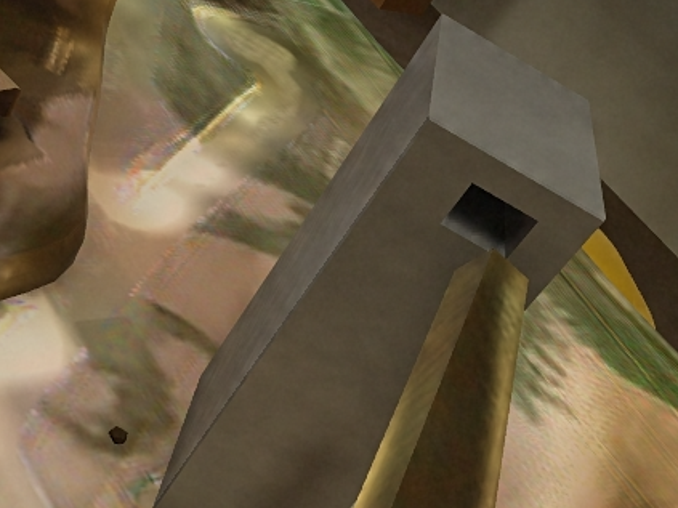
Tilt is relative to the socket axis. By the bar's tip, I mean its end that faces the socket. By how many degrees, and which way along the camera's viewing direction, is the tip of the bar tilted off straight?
7° toward the camera

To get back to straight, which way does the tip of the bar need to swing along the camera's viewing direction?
Away from the camera

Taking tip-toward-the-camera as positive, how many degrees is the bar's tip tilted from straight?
7 degrees

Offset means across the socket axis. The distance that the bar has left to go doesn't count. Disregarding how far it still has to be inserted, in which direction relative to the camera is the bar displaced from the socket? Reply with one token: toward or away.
toward

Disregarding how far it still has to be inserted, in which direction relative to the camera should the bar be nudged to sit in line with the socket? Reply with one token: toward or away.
away

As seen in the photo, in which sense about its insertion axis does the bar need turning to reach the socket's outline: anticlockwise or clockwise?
anticlockwise

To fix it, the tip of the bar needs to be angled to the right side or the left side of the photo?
It needs to be angled to the left side.

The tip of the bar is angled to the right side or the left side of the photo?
It is angled to the right side.

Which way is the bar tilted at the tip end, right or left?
Right
